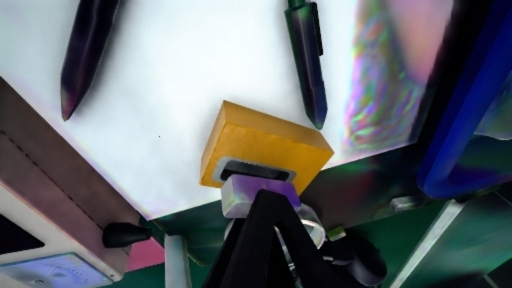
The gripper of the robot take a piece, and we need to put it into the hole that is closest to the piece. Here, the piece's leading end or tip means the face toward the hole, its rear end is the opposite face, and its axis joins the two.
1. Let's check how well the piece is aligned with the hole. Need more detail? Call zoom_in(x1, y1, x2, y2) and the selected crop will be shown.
zoom_in(190, 100, 310, 220)
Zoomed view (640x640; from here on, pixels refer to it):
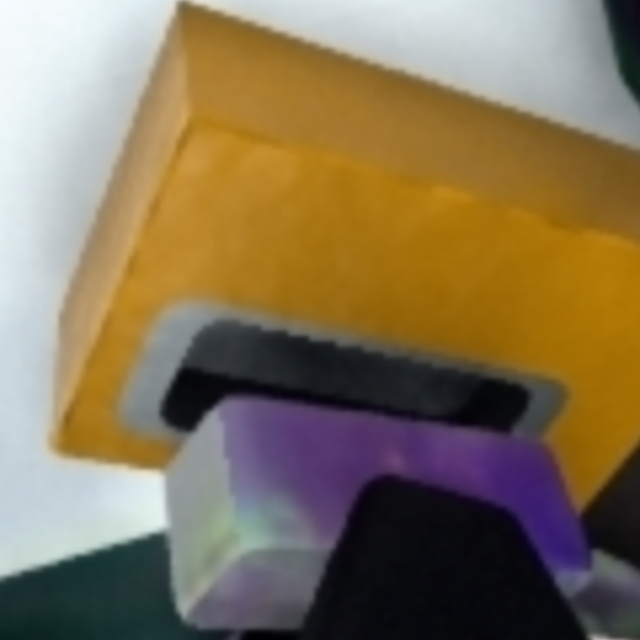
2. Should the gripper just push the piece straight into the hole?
No. Swing the piece's rear end 9° closer to the camera, pivoting on its leading end. Twist it 4° counterclockwise, as seen from its rear end. Shift the piece 4.5 mm farther from the camera. Then slide it straight in.
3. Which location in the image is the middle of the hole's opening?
(351, 406)
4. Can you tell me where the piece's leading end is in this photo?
(363, 447)
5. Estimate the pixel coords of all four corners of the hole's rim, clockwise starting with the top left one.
(203, 315), (542, 388), (473, 481), (151, 425)
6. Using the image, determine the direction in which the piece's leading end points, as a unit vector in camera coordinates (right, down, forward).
[-0.20, -0.73, 0.66]
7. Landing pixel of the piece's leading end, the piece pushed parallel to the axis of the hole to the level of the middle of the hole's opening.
(348, 377)
